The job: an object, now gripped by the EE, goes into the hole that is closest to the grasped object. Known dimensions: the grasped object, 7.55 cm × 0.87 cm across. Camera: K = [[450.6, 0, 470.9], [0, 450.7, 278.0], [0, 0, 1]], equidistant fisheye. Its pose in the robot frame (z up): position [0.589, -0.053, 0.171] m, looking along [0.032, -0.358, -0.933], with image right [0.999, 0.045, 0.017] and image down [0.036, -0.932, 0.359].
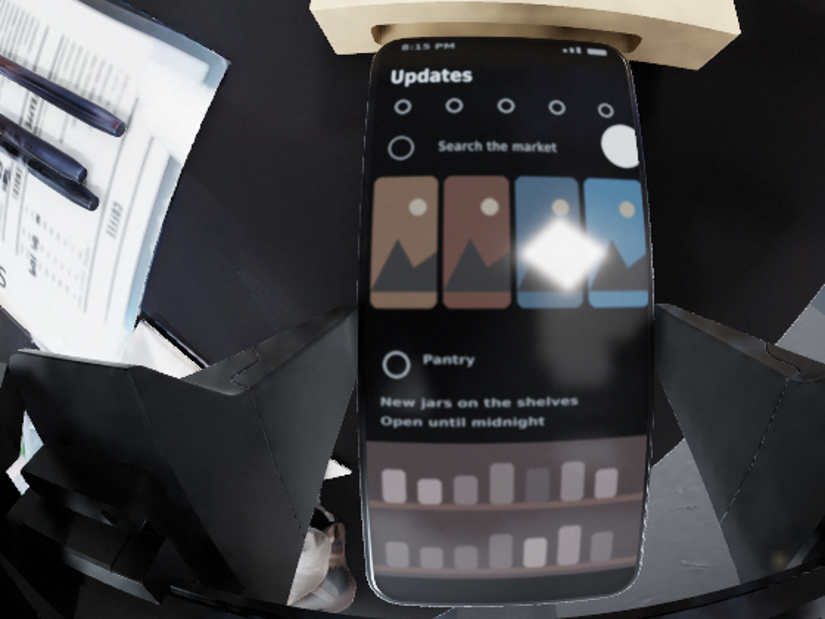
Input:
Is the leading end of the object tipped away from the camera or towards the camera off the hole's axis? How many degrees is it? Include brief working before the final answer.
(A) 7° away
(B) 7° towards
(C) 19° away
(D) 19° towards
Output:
If it were straight, the object would be seen about 61° from end-on
It's seen about 54° from end-on
Its rear end leans 61 - 54 = 7° towards the camera, so its leading end points away from the camera
So: A
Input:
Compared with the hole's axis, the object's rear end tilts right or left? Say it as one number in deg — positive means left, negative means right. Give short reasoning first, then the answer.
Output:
Leading end at (502, 41)
50 mm back along its center line: (507, 200)
If it were straight, that would be at (504, 205)
The difference has a component of 2.9 px right
At about 3.79 px/mm, that's 2.9 / 3.79 = 0.8 mm
Its rear end leans asin(0.8 / 50) = 1° that way, so its leading end points left
So: -1
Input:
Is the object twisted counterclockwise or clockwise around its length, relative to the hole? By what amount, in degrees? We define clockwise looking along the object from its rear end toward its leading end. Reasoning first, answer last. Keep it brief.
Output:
Across its leading end, its midline runs from (389, 43) to (611, 48)
Matched to the hole, that would run from (389, 42) to (610, 48)
So it's rolled about 1° counterclockwise
So: Counterclockwise, 1°
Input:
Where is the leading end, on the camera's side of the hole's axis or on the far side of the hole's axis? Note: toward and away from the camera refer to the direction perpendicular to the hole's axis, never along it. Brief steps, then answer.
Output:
Leading end at (502, 41), hole at (508, 34)
Gap along the axis ≈ 1.3 mm
Pushed straight in, it lands at (502, 37)
Its miss has a component of 3.6 px away from the camera
Scale that way ≈ 1.62 px/mm
Offset = 3.6 / 1.62 = 2.2 mm
So: Far side
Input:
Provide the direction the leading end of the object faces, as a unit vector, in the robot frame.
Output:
[-0.03, 0.89, -0.46]
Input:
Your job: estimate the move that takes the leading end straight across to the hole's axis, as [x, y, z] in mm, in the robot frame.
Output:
[1.7, 0.9, 2.2]
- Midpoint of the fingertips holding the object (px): (502, 325)
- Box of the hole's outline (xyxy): [368, 25, 645, 54]
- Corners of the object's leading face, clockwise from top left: (387, 35), (614, 41), (607, 55), (392, 50)
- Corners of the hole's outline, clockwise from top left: (368, 25), (645, 35), (631, 54), (376, 46)
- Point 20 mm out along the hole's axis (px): (510, 95)
